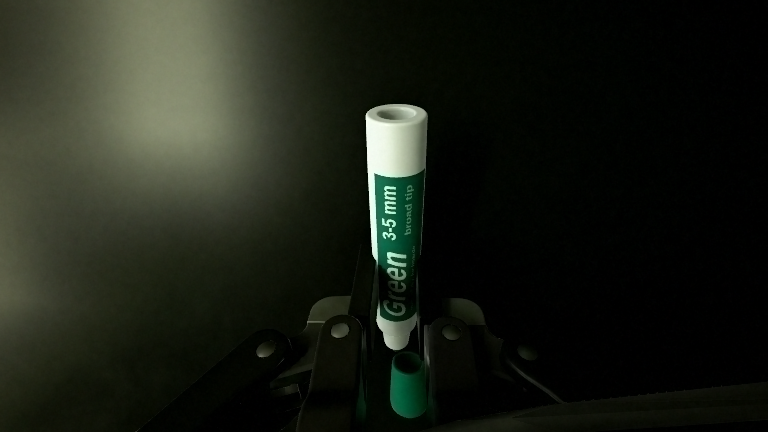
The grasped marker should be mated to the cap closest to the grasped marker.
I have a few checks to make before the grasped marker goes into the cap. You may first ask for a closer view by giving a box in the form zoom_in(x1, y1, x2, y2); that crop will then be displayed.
zoom_in(320, 240, 450, 370)
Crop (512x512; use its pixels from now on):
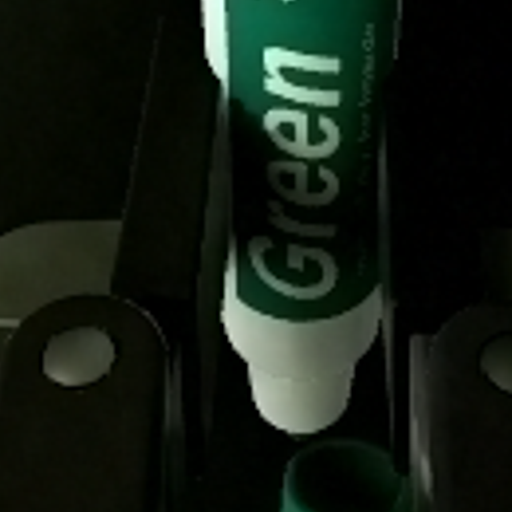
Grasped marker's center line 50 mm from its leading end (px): [300, 123]
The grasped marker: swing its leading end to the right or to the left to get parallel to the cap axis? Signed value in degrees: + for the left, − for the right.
0
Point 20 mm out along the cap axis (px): [349, 337]
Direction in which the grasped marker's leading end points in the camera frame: [0.02, 0.82, 0.58]
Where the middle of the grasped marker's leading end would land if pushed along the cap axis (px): [301, 478]
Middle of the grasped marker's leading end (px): [301, 428]
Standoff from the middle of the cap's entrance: 7 mm
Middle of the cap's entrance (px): [348, 480]
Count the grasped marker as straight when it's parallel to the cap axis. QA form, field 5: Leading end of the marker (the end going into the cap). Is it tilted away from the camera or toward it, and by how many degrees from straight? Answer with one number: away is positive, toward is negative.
18°
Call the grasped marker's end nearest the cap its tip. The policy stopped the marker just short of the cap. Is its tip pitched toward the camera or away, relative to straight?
Its tip is pitched away from the camera.
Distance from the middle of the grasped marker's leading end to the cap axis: 6 mm
